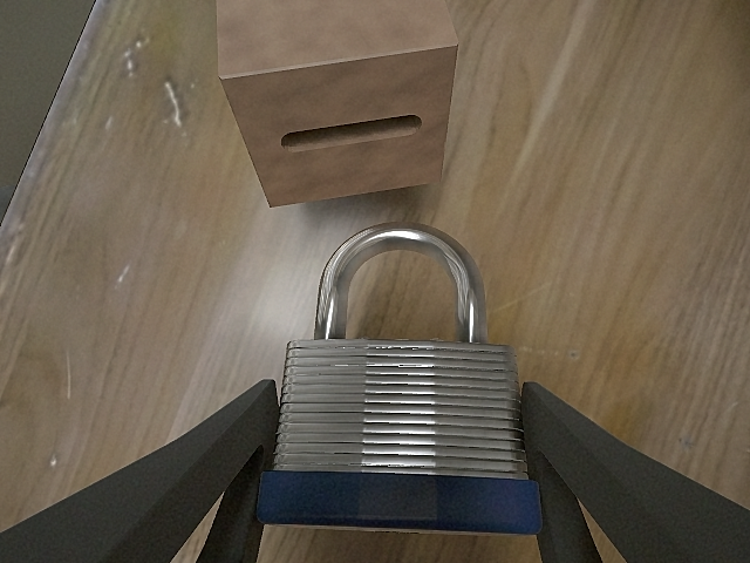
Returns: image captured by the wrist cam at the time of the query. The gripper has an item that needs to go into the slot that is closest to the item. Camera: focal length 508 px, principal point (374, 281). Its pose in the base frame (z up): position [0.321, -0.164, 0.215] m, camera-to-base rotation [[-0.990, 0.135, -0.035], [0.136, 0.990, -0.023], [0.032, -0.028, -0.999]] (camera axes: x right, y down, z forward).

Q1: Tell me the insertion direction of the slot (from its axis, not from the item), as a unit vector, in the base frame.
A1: [0.02, -0.91, -0.42]
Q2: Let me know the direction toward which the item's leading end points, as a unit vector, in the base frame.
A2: [-0.17, -0.88, -0.43]
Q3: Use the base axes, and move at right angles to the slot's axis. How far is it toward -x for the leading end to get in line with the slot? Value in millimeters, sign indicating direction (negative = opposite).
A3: -9.1
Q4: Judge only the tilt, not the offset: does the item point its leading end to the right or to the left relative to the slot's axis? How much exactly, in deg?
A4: right, 11 degrees
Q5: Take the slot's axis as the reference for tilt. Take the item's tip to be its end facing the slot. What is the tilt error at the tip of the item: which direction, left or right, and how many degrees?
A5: Right, 11°
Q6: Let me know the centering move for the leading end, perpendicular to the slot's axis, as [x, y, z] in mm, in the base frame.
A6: [9.1, 0.4, -0.3]
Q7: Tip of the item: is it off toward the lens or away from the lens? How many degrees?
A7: Away from the lens, 2°
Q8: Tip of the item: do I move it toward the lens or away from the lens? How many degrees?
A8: Toward the lens, 2°
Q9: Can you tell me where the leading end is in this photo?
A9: (402, 223)
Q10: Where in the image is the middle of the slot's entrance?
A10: (351, 133)
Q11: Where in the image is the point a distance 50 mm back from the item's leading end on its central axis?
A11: (399, 407)
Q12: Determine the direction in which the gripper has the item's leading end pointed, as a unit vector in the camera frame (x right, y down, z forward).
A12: [0.04, -0.89, 0.46]
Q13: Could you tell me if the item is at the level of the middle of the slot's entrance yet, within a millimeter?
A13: no
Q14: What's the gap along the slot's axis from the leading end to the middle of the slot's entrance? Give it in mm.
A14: 34.5 mm
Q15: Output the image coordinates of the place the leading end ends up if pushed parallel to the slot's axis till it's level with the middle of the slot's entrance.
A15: (381, 128)
